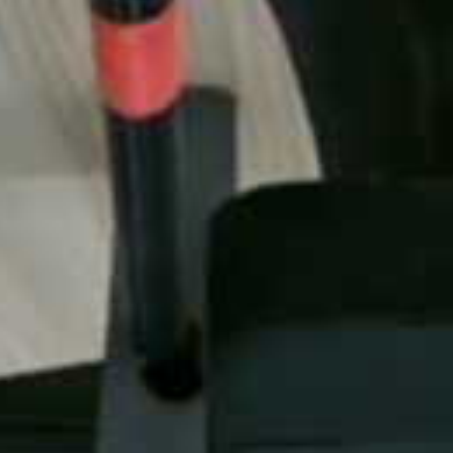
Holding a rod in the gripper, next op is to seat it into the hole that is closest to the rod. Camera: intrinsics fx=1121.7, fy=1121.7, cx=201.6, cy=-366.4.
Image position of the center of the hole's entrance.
(176,358)
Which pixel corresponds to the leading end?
(155,329)
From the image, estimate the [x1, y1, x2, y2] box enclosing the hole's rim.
[137, 315, 215, 402]
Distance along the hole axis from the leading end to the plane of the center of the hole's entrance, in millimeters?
2 mm
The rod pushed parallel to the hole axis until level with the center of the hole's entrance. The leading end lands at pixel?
(155,335)
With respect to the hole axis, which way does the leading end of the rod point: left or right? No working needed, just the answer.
Right
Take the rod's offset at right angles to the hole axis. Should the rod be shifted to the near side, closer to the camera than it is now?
Yes
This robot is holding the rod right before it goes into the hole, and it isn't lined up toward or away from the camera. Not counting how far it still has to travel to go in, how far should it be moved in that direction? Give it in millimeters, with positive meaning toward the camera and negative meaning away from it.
+3 mm
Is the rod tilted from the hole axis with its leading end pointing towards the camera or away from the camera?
Towards
